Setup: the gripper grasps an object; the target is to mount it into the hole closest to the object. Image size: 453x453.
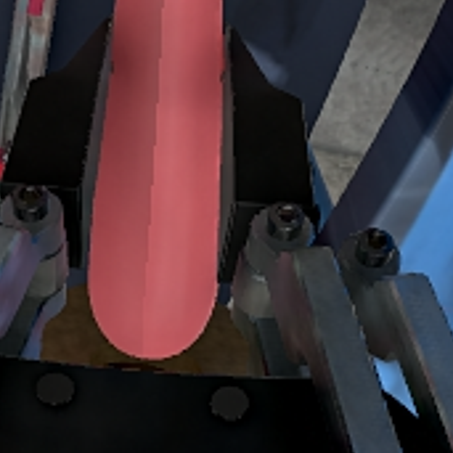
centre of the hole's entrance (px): [147, 374]
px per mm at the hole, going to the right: 3.8
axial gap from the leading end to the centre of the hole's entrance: 9.5 mm
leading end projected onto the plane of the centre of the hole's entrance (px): [142, 367]

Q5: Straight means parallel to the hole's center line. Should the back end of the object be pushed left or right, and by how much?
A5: Right, 10°

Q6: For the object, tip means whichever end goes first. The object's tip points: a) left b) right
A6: b

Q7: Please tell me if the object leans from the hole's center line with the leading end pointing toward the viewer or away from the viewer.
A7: toward

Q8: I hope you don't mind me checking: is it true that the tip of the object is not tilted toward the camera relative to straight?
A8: No

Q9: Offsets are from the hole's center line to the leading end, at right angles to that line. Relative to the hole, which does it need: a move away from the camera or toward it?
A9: toward
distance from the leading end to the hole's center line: 2.7 mm
